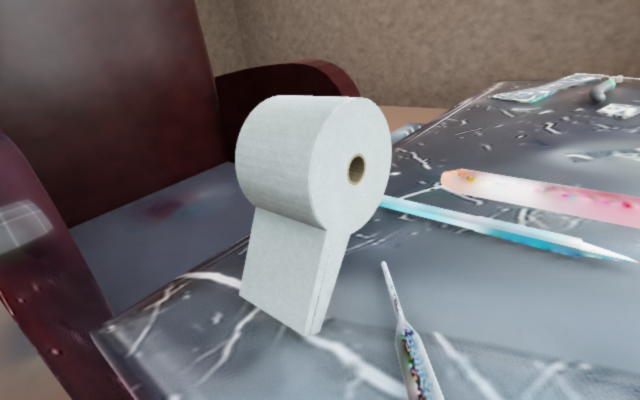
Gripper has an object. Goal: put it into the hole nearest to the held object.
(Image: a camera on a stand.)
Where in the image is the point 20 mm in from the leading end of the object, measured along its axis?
(515, 190)

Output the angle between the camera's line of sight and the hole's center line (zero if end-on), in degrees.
56

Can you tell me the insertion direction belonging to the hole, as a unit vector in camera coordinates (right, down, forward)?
[-0.75, -0.21, 0.62]

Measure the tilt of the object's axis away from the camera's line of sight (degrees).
68

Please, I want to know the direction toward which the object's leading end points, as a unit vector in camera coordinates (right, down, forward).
[-0.74, -0.21, 0.64]

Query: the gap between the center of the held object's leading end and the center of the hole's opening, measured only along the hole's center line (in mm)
34.0

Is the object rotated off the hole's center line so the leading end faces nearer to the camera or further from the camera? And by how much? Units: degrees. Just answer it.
1° further

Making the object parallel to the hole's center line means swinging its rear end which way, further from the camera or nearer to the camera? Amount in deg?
1° further

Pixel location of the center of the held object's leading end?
(443, 178)

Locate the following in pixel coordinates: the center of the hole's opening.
(356, 169)

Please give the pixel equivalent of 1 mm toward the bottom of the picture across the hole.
2.7

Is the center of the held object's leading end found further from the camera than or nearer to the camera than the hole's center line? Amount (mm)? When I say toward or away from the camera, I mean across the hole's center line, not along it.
3.0 mm nearer

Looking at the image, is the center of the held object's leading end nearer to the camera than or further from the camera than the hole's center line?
nearer

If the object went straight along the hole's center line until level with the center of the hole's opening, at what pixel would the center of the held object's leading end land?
(353, 162)
